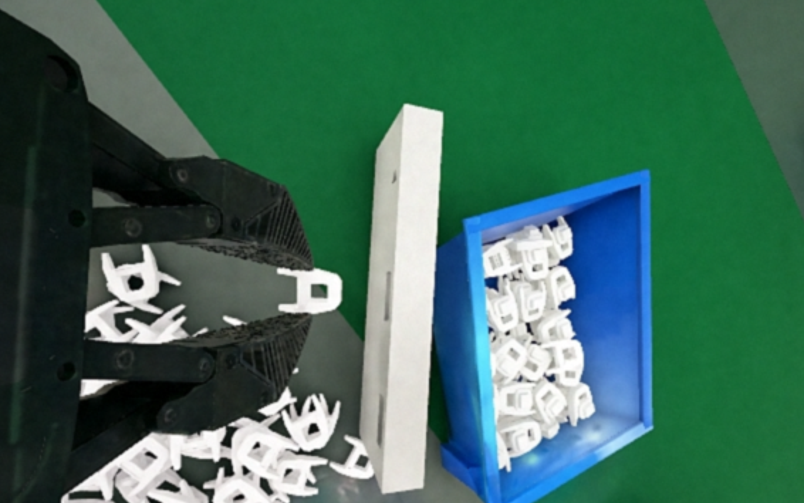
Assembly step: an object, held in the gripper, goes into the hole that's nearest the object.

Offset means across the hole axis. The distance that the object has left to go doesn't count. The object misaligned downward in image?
No

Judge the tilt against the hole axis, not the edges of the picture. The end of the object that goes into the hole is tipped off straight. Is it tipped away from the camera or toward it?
toward
